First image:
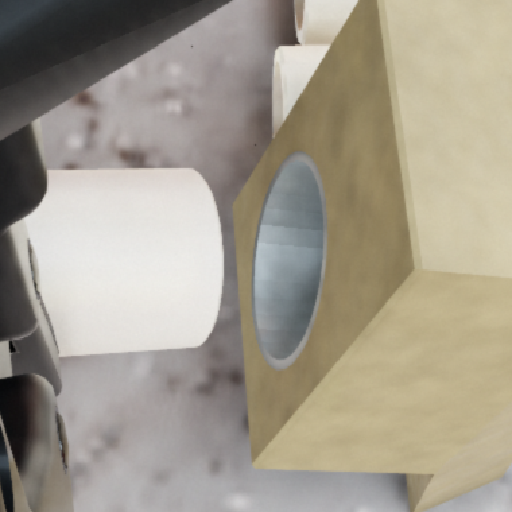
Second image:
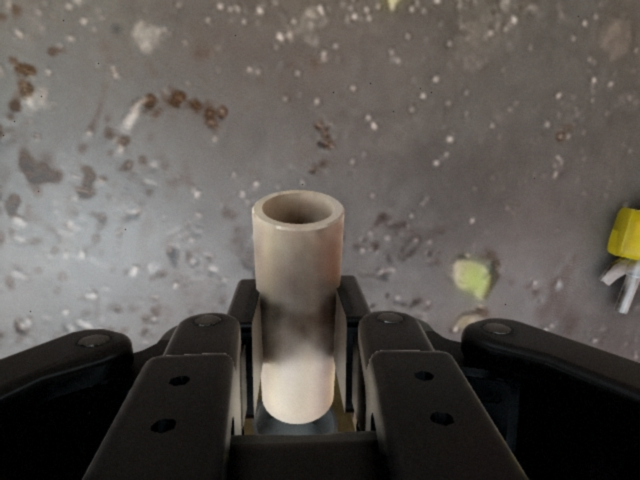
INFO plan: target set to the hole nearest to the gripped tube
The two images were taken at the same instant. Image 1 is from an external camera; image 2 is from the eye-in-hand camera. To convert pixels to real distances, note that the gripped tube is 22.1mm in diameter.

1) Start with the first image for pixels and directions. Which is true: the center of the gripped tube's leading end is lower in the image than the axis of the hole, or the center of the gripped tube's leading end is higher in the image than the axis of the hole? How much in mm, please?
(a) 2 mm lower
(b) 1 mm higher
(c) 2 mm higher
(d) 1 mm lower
d
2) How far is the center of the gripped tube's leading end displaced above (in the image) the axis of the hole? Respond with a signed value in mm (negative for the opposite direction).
-1
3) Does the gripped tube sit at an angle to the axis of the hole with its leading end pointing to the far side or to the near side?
far side
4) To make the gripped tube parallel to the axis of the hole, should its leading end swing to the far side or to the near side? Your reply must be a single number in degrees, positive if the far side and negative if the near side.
-3
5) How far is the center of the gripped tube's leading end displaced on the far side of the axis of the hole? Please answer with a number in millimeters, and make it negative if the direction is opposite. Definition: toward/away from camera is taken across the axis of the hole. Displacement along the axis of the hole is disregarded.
0
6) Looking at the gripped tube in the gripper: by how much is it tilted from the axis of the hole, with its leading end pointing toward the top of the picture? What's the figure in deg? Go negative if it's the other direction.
7
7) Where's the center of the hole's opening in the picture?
[287, 259]
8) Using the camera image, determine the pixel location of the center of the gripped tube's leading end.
[194, 257]
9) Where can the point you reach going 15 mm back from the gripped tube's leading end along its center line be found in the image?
[73, 262]
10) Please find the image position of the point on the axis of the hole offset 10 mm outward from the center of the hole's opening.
[211, 252]
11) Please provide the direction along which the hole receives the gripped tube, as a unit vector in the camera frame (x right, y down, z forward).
[0.89, 0.11, 0.45]
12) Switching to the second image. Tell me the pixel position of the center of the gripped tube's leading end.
[297, 394]
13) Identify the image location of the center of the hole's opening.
[295, 420]
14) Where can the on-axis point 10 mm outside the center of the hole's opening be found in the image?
[299, 399]
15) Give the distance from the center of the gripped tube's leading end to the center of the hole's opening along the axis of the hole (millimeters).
12 mm
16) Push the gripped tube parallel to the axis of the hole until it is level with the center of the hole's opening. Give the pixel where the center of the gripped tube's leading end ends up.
[292, 420]
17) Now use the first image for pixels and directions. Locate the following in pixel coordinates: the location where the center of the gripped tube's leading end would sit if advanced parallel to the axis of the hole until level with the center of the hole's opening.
[287, 266]
